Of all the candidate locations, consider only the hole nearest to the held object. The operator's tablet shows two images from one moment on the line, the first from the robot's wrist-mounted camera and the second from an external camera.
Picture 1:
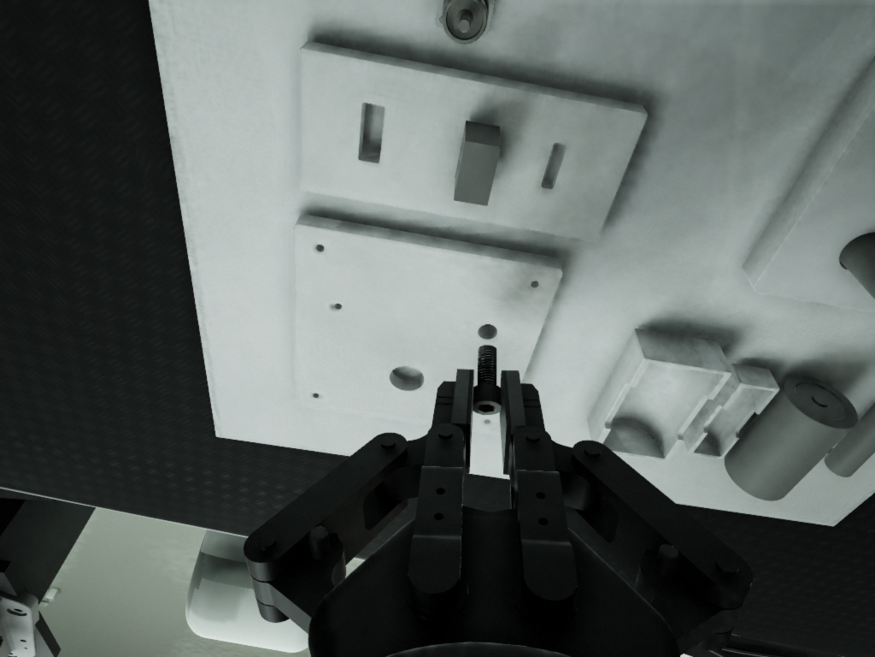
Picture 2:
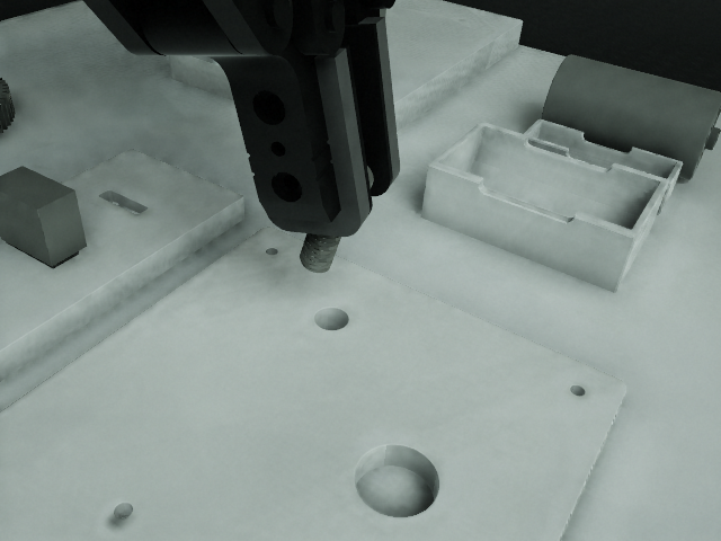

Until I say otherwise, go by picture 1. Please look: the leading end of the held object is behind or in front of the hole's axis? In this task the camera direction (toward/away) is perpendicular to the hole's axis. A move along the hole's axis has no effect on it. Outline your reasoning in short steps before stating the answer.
Picture 1: leading end at [487, 349], hole at [487, 332]
Picture 2: leading end at [314, 261], hole at [331, 318]
Let g be the gap along the axis, d the offset away from picture 1's camera, and s the offset to the right in picture 1
s ≈ -0.3 mm
In picture 1 it looks 7.2 mm out along the axis: 0.65 g + 0.76 d = 7.2
In picture 2 it looks 13.4 mm out along the axis: 0.75 g - 0.22 d + 0.63 s = 13.4
Solving: g = 16.7 mm, d = -4.8 mm
Answer: In front

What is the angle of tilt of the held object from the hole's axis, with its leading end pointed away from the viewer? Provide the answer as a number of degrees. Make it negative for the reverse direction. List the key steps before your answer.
Leading end at [487, 349]
20 mm back along its center line: [486, 390]
If it were straight, that would be at [488, 383]
The difference has a component of 8.6 px away from the viewer
At about 1.74 px/mm, that's 8.6 / 1.74 = 4.9 mm
Its tail end leans asin(4.9 / 20) = 14° that way, so its leading end points toward the viewer
Answer: -14
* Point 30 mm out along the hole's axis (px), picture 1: [488, 379]
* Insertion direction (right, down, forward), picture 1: [0.06, -0.65, 0.76]
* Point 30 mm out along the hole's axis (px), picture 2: [336, 219]
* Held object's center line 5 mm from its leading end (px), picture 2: [320, 246]
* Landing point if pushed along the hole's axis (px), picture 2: [313, 313]
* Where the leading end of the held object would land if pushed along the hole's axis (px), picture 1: [486, 323]
